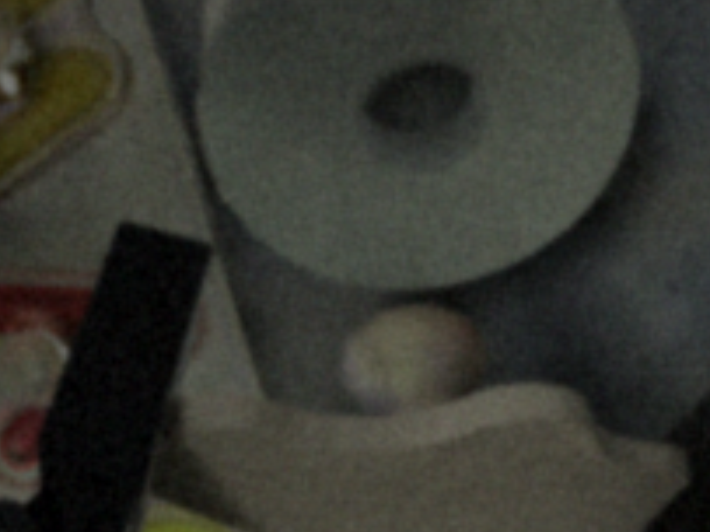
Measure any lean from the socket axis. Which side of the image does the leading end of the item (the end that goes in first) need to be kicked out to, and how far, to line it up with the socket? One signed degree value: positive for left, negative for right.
3°
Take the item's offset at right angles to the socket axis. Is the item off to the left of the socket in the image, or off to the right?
It's off to the left.
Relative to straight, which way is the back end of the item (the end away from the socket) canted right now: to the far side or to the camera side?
Far side
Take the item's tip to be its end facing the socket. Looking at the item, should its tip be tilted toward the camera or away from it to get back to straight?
away
